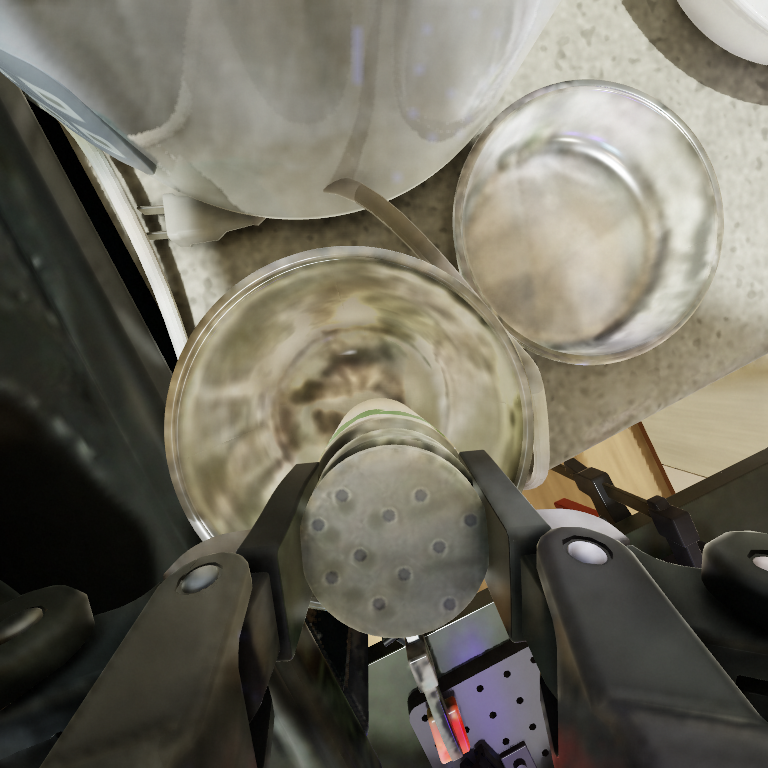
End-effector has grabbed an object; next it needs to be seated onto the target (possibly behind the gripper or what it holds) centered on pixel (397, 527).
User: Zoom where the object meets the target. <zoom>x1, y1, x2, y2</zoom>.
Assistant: <zoom>220, 360, 540, 680</zoom>
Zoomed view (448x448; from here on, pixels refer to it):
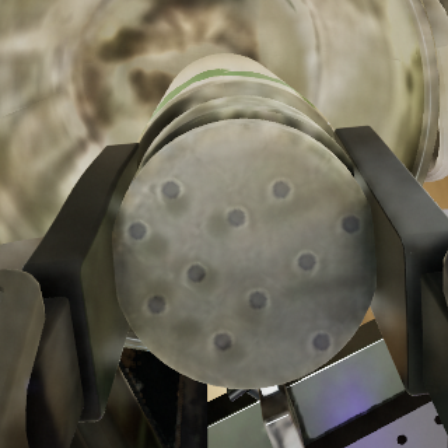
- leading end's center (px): (244, 242)
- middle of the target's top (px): (248, 234)
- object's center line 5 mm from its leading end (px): (245, 260)
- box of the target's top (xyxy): [119, 108, 372, 358]
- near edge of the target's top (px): (224, 109)
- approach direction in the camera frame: [-0.05, -0.02, 1.00]
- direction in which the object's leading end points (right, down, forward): [0.00, -0.03, 1.00]
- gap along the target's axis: 2.7 mm
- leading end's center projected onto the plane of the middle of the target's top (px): (242, 233)
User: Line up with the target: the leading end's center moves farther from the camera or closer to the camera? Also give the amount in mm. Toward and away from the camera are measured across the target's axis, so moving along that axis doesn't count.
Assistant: farther, 0.3 mm
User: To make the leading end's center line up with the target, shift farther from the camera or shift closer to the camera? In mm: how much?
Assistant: farther, 0.3 mm
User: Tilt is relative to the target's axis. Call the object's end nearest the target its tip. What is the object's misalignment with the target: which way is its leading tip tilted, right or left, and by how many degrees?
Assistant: Right, 3 degrees
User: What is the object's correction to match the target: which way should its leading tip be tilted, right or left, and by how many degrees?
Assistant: Left, 3 degrees
